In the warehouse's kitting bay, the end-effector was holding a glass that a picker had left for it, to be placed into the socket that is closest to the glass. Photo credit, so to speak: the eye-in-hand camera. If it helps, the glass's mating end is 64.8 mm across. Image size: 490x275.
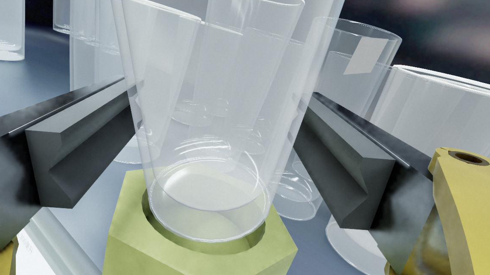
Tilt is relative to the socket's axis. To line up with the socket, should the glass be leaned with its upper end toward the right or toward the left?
Its upper end should be leaned toward the right.
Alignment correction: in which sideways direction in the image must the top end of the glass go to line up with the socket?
Right
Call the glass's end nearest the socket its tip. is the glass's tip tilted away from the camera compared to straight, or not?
yes
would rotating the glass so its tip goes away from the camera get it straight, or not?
no
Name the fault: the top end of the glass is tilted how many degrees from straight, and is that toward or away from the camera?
12 degrees toward the camera
